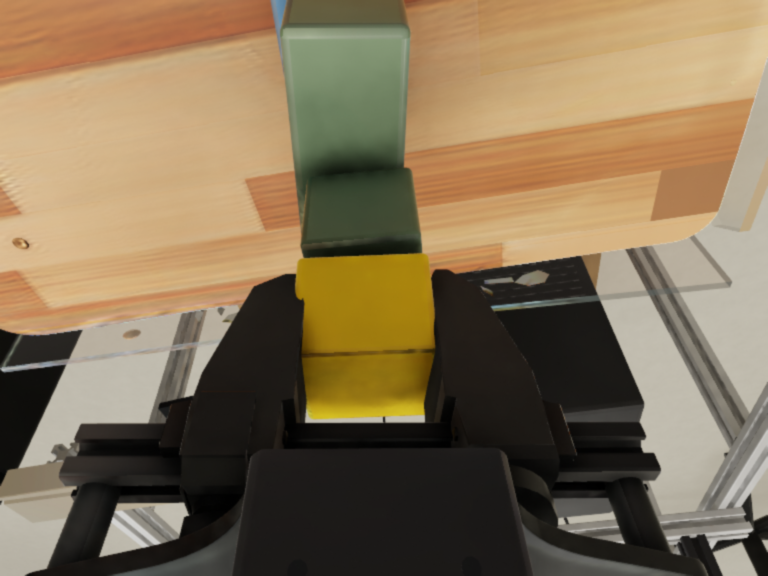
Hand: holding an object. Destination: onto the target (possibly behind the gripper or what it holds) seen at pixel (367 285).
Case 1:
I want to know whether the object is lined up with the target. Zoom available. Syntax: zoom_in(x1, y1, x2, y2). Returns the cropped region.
zoom_in(270, 220, 500, 450)
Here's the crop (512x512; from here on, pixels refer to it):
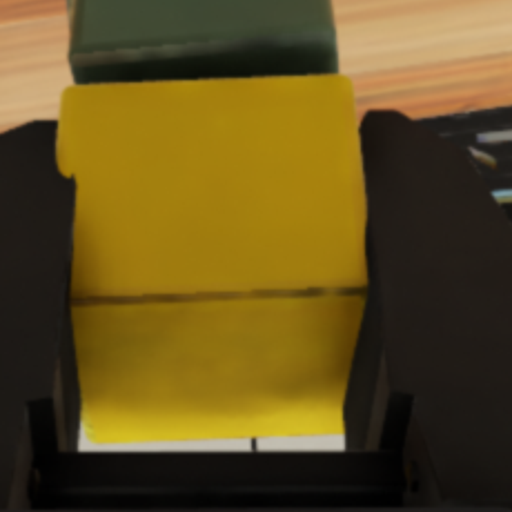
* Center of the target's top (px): (216, 145)
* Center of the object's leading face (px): (214, 164)
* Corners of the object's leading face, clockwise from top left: (59, 81), (354, 69), (345, 235), (95, 245)
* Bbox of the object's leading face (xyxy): [59, 69, 354, 245]
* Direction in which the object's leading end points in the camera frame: [-0.03, -0.78, 0.63]
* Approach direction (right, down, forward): [-0.03, -0.70, 0.71]
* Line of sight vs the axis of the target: 44°
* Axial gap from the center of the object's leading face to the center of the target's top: 3 mm
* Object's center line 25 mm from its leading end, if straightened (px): (217, 349)
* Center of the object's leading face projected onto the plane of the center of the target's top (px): (214, 145)
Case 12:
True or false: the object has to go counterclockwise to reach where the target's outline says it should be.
True.
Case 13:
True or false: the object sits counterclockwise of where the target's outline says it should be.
False.
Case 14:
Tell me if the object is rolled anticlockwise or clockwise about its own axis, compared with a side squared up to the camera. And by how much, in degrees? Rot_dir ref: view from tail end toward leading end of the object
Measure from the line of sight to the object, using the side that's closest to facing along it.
Anticlockwise, 3°
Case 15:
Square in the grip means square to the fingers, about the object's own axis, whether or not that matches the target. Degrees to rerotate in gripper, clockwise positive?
+5°
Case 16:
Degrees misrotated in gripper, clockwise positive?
-5°
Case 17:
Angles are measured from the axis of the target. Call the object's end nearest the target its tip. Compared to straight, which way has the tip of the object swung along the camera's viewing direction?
Toward the camera
